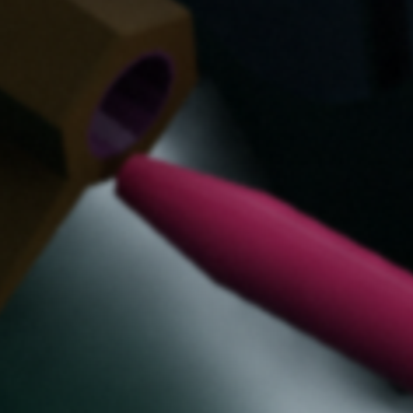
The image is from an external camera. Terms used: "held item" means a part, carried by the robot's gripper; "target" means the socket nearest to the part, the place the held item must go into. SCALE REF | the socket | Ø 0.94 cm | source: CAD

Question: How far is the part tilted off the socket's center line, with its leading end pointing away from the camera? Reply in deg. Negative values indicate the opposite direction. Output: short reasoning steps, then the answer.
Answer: If it were straight, the part would be seen about 63° from end-on
It's seen about 66° from end-on
Its back end leans 66 - 63 = 3° further from the camera, so its leading end points nearer to the camera
=> -3
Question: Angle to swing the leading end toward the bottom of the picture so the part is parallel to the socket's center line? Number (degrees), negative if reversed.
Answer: -5
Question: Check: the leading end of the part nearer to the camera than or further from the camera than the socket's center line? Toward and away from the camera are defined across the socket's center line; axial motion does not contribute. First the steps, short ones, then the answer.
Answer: Leading end at [128, 175], socket at [131, 104]
Gap along the axis ≈ 1.7 mm
Pushed straight in, it lands at [112, 164]
Its miss has a component of 19.1 px further from the camera
Scale that way ≈ 5.74 px/mm
Offset = 19.1 / 5.74 = 3.3 mm
=> further
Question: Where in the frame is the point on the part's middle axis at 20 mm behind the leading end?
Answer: [331, 289]
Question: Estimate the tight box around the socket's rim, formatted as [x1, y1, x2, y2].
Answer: [91, 54, 170, 155]
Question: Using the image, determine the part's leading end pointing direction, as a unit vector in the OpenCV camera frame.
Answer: [-0.84, -0.45, 0.29]
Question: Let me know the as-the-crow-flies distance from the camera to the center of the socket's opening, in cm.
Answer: 33.9 cm
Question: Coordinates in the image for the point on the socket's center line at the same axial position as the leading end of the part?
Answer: [147, 115]
